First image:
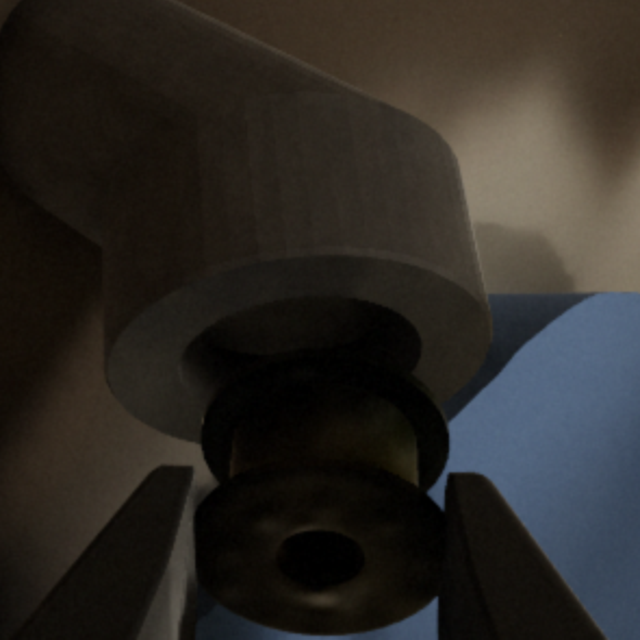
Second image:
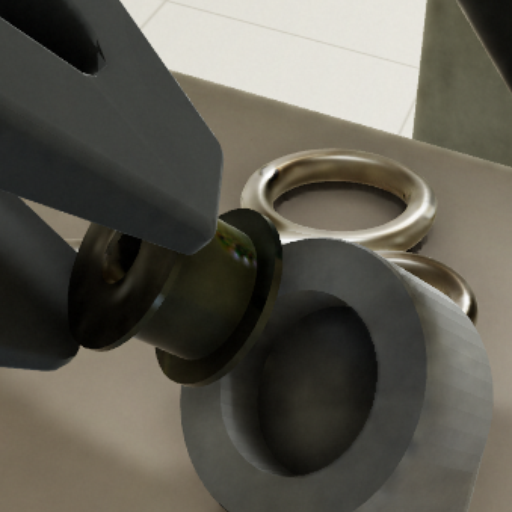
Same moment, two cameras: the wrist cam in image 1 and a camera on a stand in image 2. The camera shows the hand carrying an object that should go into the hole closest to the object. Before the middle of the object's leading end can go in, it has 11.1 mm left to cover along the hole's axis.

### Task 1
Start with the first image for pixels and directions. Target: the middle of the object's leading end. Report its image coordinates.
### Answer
[325, 435]

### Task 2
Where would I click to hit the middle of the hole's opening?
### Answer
[301, 362]

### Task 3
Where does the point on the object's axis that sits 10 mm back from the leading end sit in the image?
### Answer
[321, 539]

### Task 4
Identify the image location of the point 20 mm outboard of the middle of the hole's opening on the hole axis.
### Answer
[324, 581]

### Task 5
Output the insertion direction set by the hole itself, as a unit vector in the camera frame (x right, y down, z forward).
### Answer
[-0.11, -0.74, 0.67]

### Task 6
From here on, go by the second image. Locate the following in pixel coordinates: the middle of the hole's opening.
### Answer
[295, 382]

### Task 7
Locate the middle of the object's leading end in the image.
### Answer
[219, 298]

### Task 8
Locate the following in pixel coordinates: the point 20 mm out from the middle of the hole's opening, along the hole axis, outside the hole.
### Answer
[171, 343]

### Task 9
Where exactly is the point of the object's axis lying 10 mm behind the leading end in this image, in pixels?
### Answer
[137, 258]

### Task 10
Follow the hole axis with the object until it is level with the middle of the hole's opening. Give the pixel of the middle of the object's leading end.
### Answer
[282, 323]

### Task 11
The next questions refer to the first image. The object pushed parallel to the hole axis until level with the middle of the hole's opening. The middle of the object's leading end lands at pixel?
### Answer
[311, 317]

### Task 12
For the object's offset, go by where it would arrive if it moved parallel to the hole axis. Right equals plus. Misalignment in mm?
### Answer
1.4 mm

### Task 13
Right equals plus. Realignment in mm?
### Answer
-1.4 mm

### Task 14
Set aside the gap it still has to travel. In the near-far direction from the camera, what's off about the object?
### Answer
It's too near the camera.

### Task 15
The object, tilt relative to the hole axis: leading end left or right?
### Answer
right

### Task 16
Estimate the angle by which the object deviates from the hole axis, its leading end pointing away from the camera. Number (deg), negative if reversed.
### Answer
15

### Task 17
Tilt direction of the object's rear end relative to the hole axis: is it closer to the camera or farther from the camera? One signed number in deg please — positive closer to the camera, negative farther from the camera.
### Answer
15
